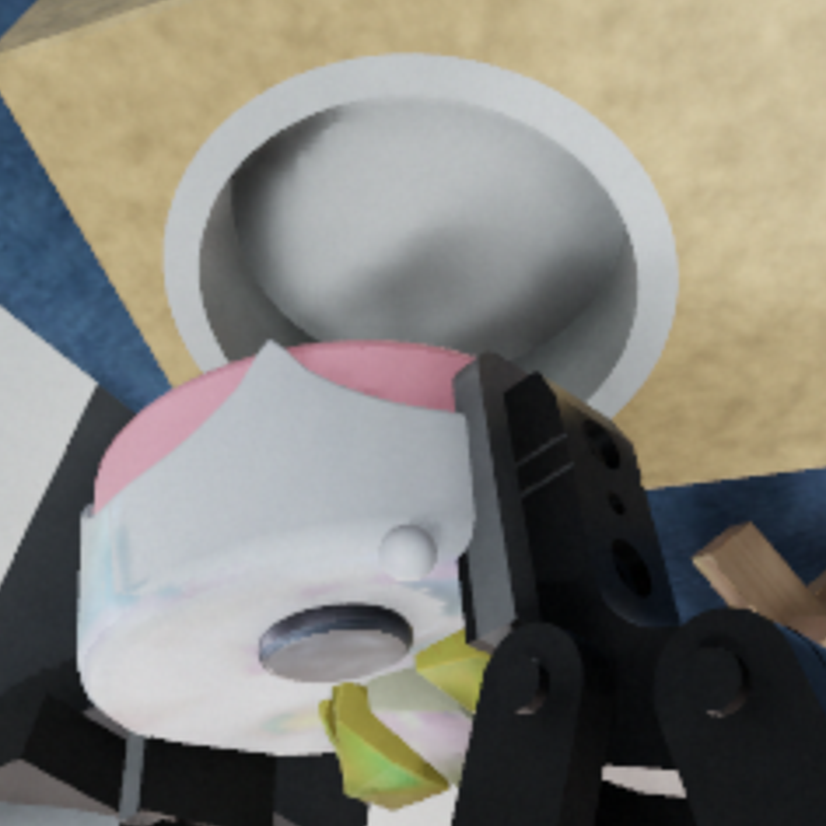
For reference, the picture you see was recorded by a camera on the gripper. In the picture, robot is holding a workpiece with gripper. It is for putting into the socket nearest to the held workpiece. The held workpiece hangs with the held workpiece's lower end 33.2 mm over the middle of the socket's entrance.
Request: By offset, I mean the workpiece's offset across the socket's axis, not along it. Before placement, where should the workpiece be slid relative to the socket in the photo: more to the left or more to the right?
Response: It should be slid more to the right.
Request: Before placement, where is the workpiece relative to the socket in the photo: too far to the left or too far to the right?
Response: It's too far to the left.
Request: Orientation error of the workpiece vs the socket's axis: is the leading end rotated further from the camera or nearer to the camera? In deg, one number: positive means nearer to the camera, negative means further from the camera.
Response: 10.4
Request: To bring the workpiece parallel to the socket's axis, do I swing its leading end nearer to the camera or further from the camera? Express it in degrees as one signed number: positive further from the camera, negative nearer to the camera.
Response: 10.4
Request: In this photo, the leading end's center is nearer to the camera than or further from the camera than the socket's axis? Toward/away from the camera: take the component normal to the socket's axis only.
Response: Further
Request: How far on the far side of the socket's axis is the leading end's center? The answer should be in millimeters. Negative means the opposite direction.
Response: 9.6
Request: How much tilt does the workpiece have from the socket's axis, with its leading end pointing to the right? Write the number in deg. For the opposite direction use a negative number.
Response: -15.7
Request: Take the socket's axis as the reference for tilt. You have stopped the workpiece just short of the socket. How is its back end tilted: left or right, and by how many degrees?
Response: Right, 15.7°
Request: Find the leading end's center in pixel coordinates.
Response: (331, 481)
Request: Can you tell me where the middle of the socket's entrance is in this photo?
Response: (412, 305)
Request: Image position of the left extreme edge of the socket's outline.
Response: (198, 268)
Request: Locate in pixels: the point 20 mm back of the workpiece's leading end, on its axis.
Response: (347, 605)
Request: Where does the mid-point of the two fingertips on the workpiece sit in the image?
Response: (344, 523)
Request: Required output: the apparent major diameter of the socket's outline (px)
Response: 441
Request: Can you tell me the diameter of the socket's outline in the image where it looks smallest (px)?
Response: 360
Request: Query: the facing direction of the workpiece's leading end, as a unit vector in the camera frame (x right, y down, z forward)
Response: [-0.12, -0.82, 0.55]
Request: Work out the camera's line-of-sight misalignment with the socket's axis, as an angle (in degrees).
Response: 36.5
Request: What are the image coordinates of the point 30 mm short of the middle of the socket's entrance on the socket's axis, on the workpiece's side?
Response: (394, 429)
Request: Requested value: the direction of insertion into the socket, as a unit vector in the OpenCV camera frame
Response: [0.13, -0.69, 0.71]
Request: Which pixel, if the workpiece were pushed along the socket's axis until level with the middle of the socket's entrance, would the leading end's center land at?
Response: (359, 342)
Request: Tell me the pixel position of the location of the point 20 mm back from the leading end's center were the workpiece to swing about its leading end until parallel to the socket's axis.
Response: (309, 589)
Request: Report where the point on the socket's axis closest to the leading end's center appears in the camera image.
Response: (391, 445)
